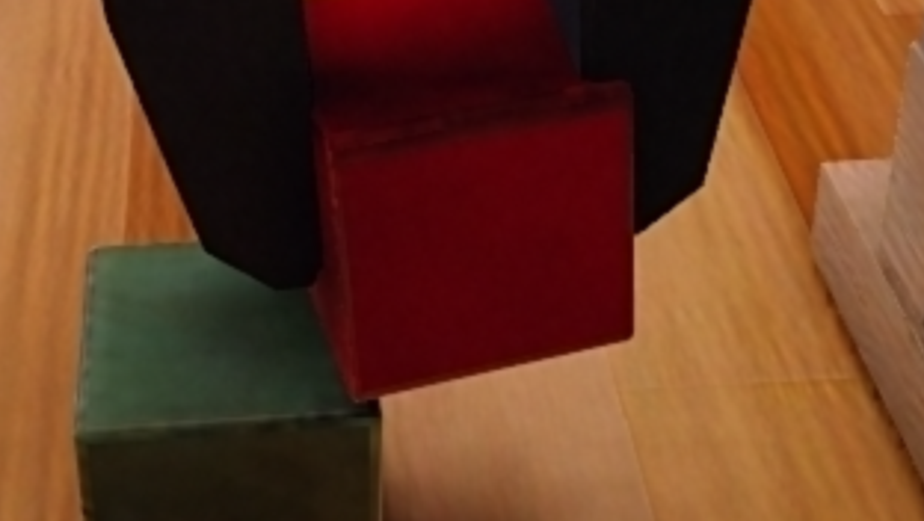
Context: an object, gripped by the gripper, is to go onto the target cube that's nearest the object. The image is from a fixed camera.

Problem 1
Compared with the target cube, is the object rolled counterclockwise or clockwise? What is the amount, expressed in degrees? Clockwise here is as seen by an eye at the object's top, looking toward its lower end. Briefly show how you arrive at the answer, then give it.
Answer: Across its lower end, its midline runs from (318, 318) to (583, 261)
Matched to the target cube, that would run from (314, 304) to (589, 274)
So it's rolled about 10° counterclockwise
=> 10 deg counterclockwise

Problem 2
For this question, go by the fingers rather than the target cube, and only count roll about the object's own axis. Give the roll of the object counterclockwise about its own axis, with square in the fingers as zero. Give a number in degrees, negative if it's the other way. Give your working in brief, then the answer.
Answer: Across its lower end, its midline runs from (318, 318) to (583, 261)
Square in the fingers, that would run from (315, 306) to (589, 272)
So it's rolled about 8° counterclockwise
=> 8

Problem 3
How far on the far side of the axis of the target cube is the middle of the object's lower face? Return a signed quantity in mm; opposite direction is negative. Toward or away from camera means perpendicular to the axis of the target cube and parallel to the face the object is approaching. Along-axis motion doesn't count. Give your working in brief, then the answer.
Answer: Lower end at (452, 289), target cube at (225, 322)
Gap along the axis ≈ 2.6 mm
Pushed straight on, it lands at (452, 309)
Its miss has a component of 8.9 px away from the camera
Scale that way ≈ 6.18 px/mm
Offset = 8.9 / 6.18 = 1.4 mm
=> 1.4

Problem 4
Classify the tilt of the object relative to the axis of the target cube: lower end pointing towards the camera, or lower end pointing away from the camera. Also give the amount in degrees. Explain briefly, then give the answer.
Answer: If it were straight, the object would be seen about 52° from end-on
It's seen about 53° from end-on
Its top leans 53 - 52 = 1° away from the camera, so its lower end points towards the camera
=> 1 deg towards

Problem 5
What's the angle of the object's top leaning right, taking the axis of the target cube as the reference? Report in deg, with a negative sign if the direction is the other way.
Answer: -4

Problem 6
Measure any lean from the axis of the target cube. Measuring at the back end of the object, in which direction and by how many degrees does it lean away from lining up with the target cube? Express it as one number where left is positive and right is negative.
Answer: +4°
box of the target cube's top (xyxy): [69, 226, 385, 434]
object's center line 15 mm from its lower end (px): (445, 166)
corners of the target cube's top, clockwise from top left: (83, 241), (359, 226), (385, 414), (69, 434)
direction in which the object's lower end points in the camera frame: [0.05, 0.87, 0.50]
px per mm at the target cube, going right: 9.9
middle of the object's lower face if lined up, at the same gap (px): (224, 302)
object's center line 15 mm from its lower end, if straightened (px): (456, 167)
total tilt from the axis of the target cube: 4 deg
